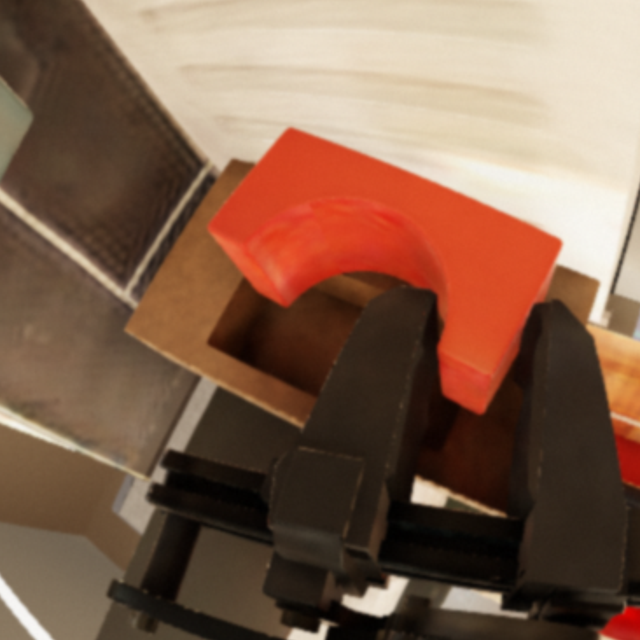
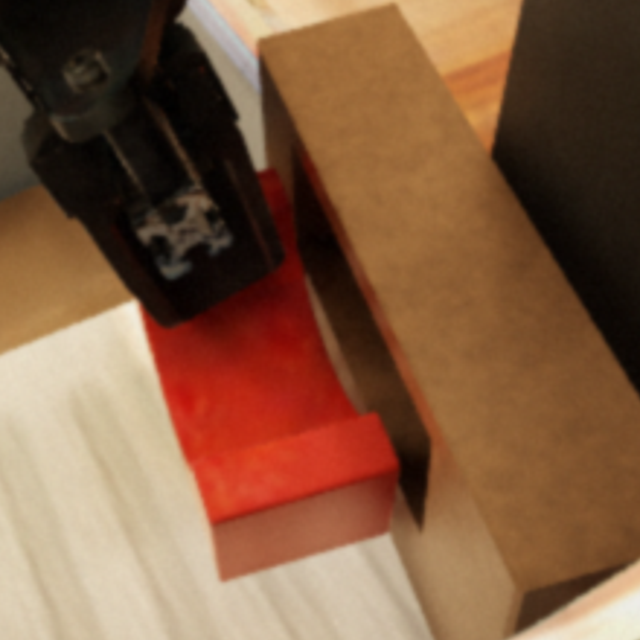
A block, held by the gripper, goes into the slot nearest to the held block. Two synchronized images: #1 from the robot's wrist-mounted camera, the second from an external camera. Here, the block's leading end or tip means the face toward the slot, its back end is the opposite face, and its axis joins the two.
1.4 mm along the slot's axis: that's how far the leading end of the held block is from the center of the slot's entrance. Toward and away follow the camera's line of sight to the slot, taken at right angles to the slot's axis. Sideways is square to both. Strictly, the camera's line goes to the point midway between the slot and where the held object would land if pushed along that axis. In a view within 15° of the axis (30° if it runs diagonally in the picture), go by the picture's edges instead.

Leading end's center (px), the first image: (393, 298)
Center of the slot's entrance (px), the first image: (341, 338)
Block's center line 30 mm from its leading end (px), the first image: (373, 228)
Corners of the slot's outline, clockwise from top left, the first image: (262, 244), (493, 333), (439, 453), (205, 344)
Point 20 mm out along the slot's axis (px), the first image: (320, 304)
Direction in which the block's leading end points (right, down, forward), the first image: [0.12, 0.33, 0.94]
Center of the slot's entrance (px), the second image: (353, 329)
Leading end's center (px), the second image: (331, 344)
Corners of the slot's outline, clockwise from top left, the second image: (290, 138), (432, 441), (422, 538), (296, 248)
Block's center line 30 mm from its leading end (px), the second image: (165, 392)
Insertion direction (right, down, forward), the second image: [0.96, -0.26, 0.05]
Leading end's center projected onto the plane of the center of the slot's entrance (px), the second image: (339, 342)
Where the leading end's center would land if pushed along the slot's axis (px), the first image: (393, 300)
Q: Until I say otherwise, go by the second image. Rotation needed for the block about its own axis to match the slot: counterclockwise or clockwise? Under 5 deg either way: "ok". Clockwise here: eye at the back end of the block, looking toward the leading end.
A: Counterclockwise
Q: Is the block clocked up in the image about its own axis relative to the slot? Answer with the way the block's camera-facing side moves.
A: No
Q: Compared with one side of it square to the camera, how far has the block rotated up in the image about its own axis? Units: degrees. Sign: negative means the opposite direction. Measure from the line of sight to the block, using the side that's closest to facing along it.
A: +28
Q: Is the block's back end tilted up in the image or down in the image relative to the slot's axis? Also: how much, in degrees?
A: 0 deg
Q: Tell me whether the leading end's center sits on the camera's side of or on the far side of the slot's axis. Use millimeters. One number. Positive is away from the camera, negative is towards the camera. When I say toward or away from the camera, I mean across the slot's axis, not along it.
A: +14.8
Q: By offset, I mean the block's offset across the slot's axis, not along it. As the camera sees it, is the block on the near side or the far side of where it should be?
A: the far side
